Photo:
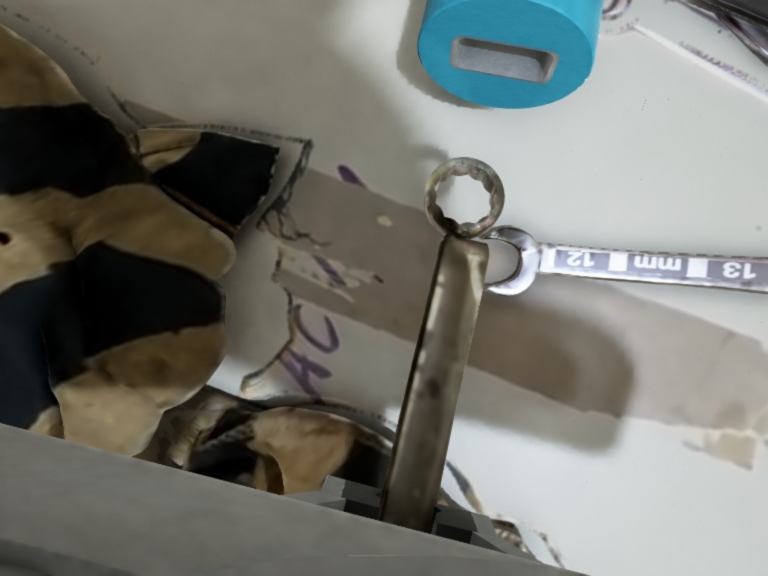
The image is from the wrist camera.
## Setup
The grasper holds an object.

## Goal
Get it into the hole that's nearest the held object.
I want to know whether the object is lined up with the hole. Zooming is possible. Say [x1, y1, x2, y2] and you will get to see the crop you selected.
[240, 0, 700, 460]
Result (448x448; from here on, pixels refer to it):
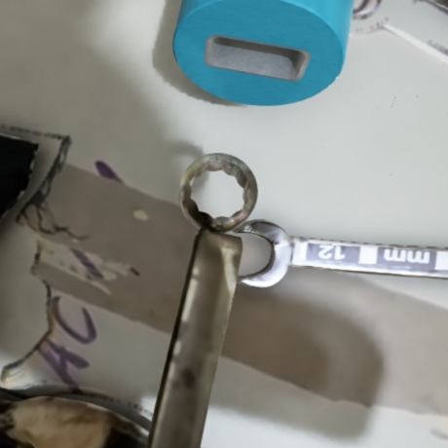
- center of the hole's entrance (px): (255, 59)
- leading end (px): (224, 156)
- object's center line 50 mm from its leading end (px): (189, 326)
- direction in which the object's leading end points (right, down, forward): [0.22, -0.97, 0.14]
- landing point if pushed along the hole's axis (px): (244, 61)
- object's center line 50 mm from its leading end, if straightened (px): (191, 324)

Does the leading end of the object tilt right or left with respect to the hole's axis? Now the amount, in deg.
right, 1 degree

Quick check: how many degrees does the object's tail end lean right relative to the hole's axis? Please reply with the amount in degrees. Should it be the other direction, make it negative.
-1

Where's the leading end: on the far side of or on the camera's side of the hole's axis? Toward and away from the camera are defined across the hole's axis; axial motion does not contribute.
far side

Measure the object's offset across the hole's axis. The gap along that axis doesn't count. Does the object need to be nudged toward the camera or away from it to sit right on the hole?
Toward it

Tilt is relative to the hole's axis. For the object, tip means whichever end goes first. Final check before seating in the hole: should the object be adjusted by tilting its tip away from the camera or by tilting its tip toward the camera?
It should be adjusted by tilting its tip 4° away from the camera.

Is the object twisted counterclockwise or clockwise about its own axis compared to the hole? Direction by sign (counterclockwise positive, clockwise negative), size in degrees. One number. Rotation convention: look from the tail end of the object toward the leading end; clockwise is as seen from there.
-2
